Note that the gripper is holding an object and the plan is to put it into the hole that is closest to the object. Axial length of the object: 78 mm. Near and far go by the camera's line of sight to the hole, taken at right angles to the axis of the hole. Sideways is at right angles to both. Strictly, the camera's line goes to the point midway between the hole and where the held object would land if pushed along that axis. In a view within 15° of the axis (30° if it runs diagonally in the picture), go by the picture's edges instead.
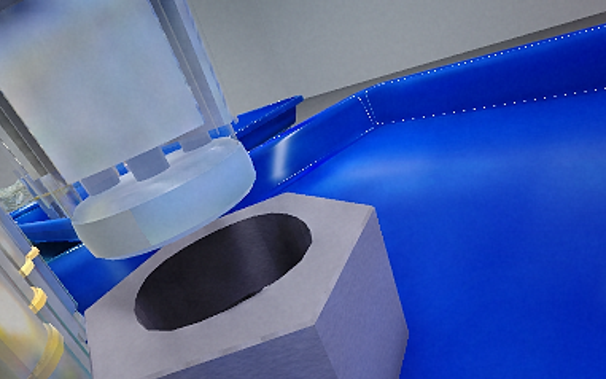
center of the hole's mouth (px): [221, 260]
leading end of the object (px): [179, 212]
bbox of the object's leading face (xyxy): [95, 174, 258, 263]
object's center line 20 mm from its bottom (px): [125, 118]
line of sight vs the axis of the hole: 67°
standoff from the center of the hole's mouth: 13.7 mm
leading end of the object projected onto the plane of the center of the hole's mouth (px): [208, 265]
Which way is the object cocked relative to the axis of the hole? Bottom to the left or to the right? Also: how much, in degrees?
0°
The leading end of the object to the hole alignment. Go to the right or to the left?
right
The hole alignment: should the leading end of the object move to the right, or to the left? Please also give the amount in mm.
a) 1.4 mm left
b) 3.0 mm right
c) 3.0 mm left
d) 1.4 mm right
b
